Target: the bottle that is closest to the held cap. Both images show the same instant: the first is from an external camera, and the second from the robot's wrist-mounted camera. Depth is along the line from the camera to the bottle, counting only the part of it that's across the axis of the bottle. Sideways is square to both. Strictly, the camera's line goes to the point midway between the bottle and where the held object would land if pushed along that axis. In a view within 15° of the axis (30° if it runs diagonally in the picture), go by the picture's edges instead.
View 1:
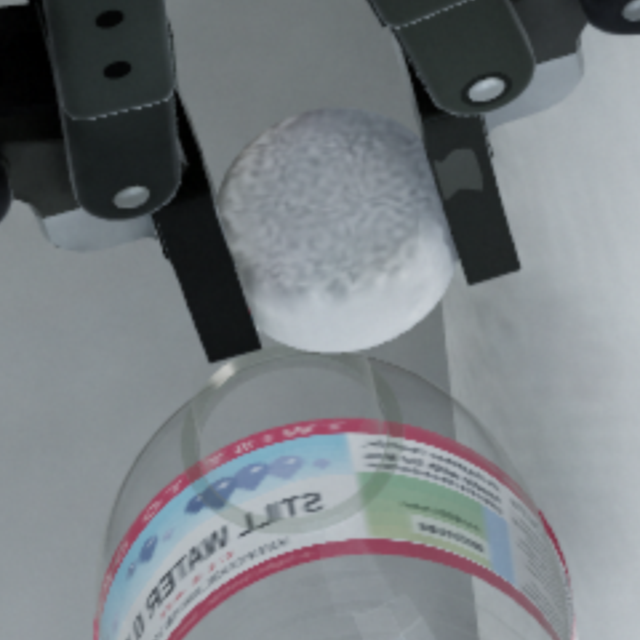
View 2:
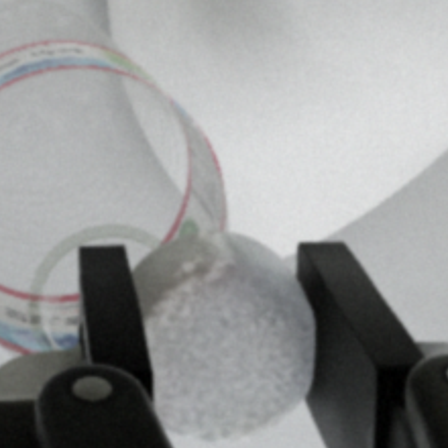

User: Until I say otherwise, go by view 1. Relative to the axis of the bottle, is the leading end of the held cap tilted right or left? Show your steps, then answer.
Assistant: Leading end at (342, 251)
10 mm back along its center line: (329, 208)
If it were straight, that would be at (333, 203)
The difference has a component of 5.3 px left
At about 8.53 px/mm, that's 5.3 / 8.53 = 0.6 mm
Its tail end leans asin(0.6 / 10) = 3° that way, so its leading end points right
So: Right

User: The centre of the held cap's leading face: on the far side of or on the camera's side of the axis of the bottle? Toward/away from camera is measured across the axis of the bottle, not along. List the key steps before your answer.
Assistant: View 1: leading end at (342, 251), bottle at (281, 390)
View 2: leading end at (209, 319), bottle at (119, 329)
Let g be the gap along the axis, d the offset away from view 1's camera, and s the offset to the right in view 1
s ≈ 10.4 mm
In view 1 it looks 14.7 mm out along the axis: 0.55 g + 0.83 d - 0.02 s = 14.7
In view 2 it looks 3.3 mm out along the axis: 0.43 g - 0.83 d + 0.36 s = 3.3
Solving: g = 14.8 mm, d = 8.2 mm
So: Far side

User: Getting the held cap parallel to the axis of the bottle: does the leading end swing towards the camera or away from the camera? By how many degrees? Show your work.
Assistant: Leading end at (342, 251)
10 mm back along its center line: (329, 208)
If it were straight, that would be at (333, 203)
The difference has a component of 4.1 px towards the camera
At about 6.89 px/mm, that's 4.1 / 6.89 = 0.6 mm
Its tail end leans asin(0.6 / 10) = 3° that way, so its leading end points away from the camera
So: Towards, 3°

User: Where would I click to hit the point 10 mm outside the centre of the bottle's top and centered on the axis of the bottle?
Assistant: (272, 345)

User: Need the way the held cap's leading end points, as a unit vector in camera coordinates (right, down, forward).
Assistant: [0.20, 0.46, 0.87]

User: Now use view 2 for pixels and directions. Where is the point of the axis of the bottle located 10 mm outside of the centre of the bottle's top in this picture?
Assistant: (130, 357)

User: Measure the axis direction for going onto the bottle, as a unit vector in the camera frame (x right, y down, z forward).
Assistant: [-0.11, -0.16, 0.98]

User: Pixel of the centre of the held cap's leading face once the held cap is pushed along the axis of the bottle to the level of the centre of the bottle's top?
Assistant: (187, 282)

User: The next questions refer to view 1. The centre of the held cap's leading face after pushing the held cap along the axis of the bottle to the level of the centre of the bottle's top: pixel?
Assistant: (355, 319)
